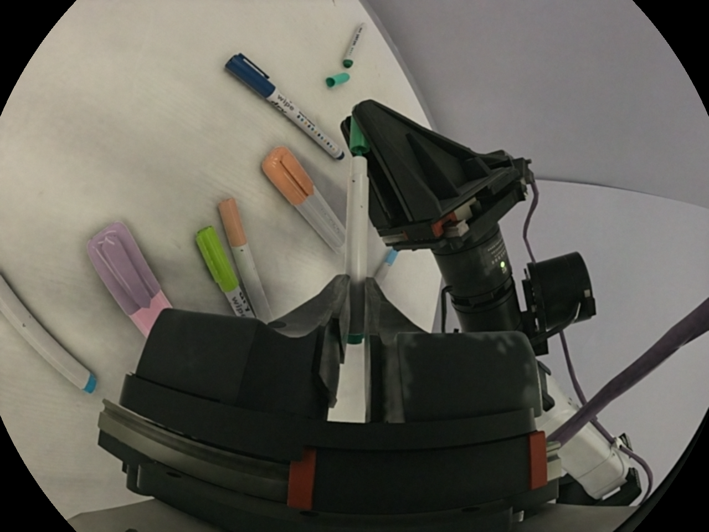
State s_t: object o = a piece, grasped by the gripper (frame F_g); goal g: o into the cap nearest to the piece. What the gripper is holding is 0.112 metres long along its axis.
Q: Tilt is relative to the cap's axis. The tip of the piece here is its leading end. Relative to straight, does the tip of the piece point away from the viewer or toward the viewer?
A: away
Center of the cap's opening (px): (359, 149)
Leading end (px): (359, 150)
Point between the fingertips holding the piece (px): (354, 274)
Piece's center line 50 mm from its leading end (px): (356, 230)
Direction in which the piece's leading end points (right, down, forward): [0.03, -1.00, 0.06]
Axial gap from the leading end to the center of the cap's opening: 0.7 mm
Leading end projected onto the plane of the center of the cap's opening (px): (359, 149)
